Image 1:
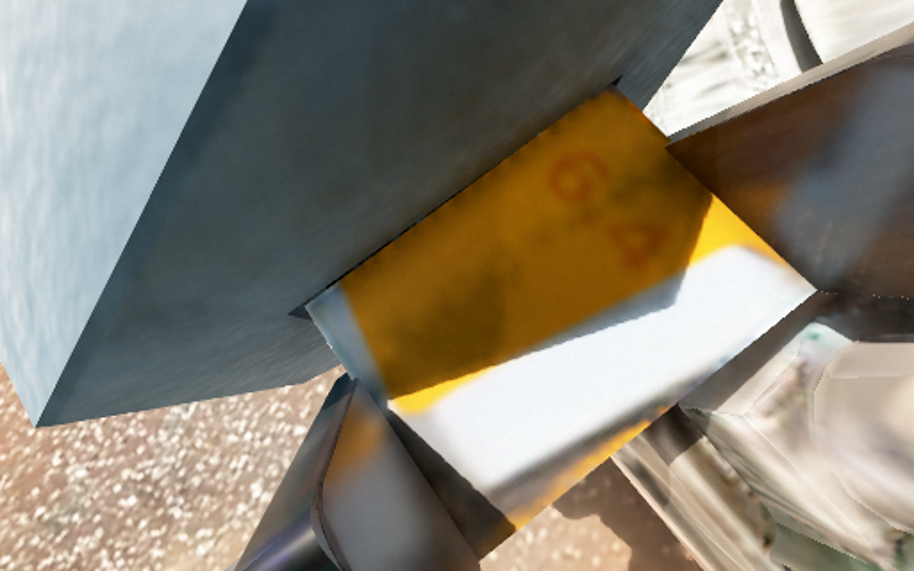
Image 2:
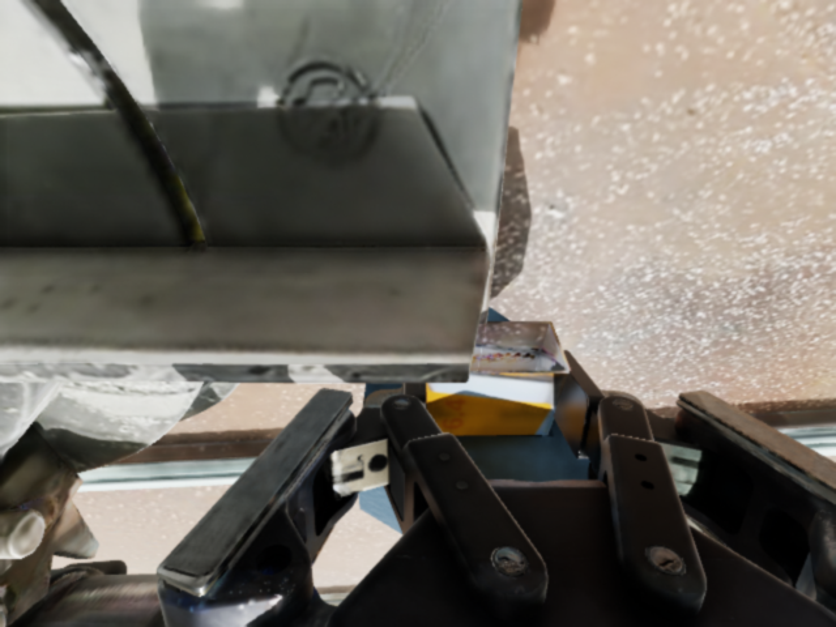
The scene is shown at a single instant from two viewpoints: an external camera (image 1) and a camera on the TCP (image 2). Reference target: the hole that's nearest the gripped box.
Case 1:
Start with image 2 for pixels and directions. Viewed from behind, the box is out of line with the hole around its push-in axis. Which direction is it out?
Counterclockwise
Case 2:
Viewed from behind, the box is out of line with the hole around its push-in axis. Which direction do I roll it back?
Clockwise
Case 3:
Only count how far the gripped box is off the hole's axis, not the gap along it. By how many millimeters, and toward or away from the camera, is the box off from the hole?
2.6 mm toward the camera.
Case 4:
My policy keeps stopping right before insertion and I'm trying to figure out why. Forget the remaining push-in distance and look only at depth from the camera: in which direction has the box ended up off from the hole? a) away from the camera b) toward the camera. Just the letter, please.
b
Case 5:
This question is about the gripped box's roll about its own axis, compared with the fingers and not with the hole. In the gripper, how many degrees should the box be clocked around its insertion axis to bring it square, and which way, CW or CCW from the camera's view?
2° CW
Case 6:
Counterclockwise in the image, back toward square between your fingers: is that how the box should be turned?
No
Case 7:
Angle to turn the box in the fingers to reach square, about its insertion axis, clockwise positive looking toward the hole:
+2°
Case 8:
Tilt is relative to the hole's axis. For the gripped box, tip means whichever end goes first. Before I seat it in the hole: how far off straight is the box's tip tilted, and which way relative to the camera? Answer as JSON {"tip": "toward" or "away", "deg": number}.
{"tip": "away", "deg": 3}
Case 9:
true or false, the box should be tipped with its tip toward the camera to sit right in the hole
true
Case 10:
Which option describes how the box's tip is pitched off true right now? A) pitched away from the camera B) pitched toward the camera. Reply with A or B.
A
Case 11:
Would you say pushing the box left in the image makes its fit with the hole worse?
No
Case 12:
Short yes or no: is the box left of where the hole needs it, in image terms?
No
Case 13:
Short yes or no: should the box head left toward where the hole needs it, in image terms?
Yes
